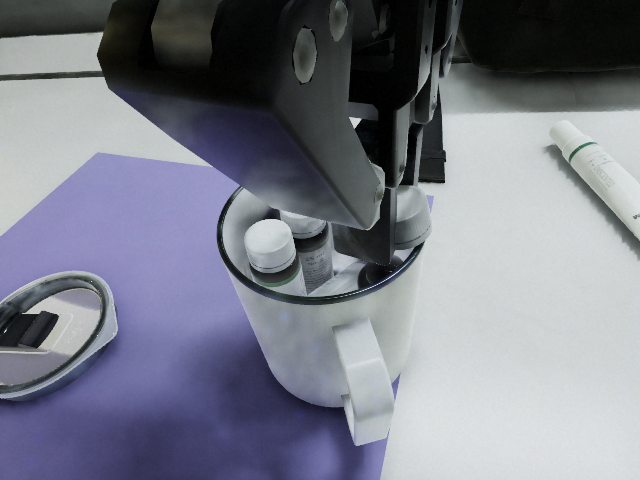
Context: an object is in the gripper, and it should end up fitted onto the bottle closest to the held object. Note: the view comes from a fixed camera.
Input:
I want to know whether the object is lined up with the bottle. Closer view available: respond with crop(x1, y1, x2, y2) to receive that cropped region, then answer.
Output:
crop(320, 180, 460, 320)
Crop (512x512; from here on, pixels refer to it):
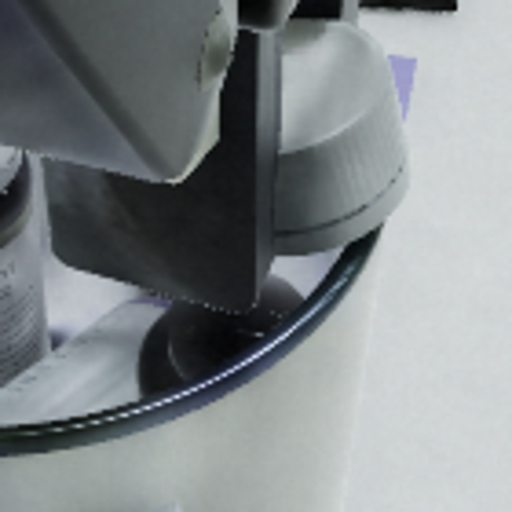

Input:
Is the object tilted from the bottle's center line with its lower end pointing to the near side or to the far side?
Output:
Near side

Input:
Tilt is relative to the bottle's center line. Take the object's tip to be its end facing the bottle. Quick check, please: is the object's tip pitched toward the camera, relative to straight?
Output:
Yes

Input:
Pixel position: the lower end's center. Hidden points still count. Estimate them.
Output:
(303, 182)

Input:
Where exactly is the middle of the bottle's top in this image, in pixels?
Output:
(239, 319)

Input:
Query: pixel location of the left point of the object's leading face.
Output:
(199, 195)

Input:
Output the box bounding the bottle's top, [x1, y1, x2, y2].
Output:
[167, 265, 311, 376]

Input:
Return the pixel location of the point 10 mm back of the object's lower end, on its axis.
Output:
(283, 108)

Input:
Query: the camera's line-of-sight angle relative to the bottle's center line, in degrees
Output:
39°

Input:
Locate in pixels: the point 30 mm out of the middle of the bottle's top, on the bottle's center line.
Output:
(247, 128)

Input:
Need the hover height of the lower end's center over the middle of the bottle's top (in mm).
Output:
22.3 mm

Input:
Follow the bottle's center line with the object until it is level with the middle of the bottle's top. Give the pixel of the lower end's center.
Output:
(291, 319)

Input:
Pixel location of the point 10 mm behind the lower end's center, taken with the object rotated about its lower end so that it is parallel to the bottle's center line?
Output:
(310, 110)
